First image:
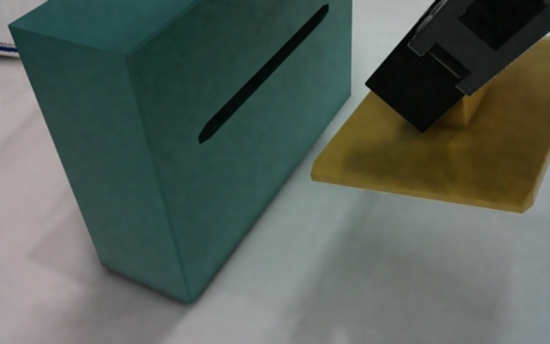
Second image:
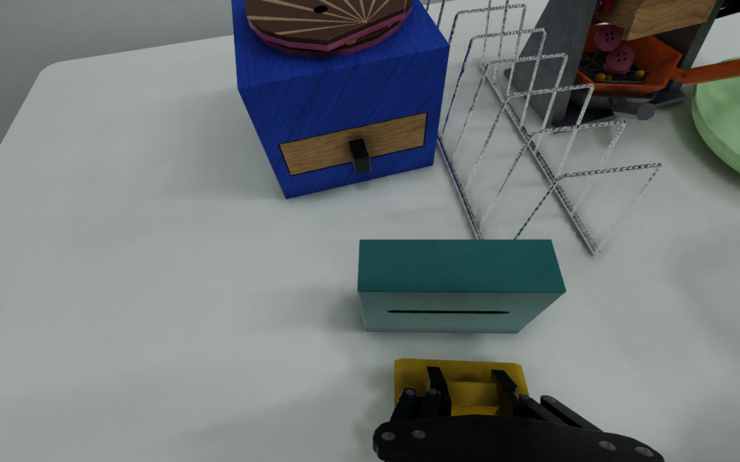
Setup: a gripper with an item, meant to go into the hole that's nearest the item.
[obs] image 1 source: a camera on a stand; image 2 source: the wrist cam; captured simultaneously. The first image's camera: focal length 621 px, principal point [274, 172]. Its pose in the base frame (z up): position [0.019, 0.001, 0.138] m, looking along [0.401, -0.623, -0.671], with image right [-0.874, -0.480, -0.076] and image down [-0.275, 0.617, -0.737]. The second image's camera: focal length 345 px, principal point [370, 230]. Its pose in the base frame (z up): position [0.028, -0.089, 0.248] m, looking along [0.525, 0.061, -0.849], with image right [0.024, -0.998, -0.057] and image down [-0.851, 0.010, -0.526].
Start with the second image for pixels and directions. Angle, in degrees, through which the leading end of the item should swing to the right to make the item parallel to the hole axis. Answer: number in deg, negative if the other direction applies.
1.1

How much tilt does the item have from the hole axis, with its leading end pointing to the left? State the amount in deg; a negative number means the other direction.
1.1

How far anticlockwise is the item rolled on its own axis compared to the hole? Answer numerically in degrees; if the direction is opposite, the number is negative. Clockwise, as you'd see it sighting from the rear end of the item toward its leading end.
-1.1

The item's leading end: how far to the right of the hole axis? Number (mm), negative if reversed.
3

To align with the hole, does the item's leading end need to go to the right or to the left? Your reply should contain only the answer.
Left

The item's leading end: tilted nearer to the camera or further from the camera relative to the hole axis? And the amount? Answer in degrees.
Further, 11.8°

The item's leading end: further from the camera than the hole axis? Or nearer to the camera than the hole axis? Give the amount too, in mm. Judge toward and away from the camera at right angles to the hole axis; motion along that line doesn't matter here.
Further, 6 mm

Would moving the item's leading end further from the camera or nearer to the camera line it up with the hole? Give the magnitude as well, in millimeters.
Nearer, 6 mm
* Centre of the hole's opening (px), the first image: [272, 64]
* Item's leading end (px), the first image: [369, 98]
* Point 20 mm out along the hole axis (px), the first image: [339, 80]
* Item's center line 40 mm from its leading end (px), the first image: [528, 109]
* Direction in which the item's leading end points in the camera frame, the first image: [-0.83, -0.13, 0.54]
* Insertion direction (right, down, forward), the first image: [-0.87, -0.28, 0.40]
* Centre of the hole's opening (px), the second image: [447, 312]
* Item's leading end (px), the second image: [457, 361]
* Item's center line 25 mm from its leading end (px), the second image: [463, 409]
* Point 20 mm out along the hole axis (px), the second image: [450, 346]
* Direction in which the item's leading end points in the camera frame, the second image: [0.05, -0.72, 0.69]
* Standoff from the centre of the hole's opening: 27 mm
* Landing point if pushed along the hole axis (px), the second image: [452, 315]
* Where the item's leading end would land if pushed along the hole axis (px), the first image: [280, 76]
